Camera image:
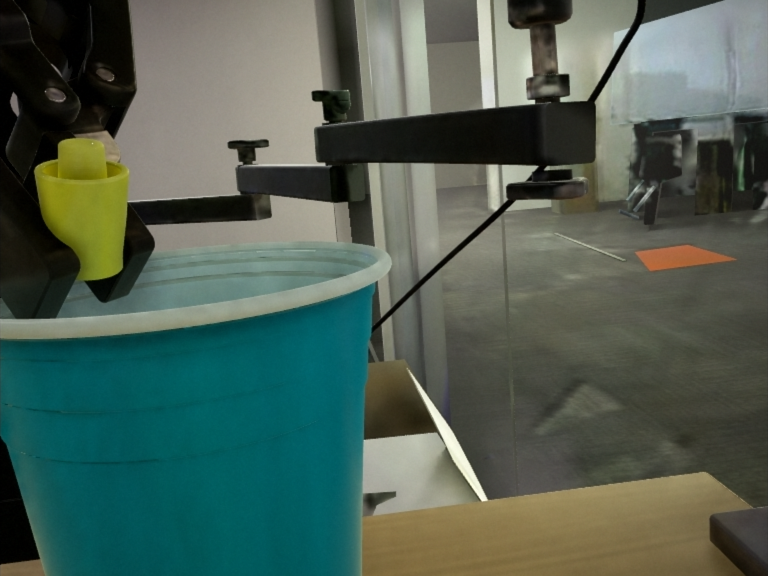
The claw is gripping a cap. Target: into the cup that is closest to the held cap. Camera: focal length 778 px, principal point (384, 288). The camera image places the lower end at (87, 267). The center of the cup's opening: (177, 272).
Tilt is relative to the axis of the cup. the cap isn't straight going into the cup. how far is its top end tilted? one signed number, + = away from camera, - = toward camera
-16°
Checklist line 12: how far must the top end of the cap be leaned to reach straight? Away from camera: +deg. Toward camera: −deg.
16°
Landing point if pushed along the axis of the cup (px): (89, 281)
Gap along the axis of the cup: 3.3 mm
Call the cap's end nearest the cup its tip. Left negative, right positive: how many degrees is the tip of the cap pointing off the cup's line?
-6°
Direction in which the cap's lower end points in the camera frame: [-0.10, 0.91, 0.40]
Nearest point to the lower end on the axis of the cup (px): (176, 257)
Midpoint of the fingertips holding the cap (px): (94, 284)
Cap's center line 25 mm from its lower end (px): (81, 156)
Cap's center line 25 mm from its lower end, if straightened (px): (70, 153)
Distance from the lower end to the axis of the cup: 19.1 mm
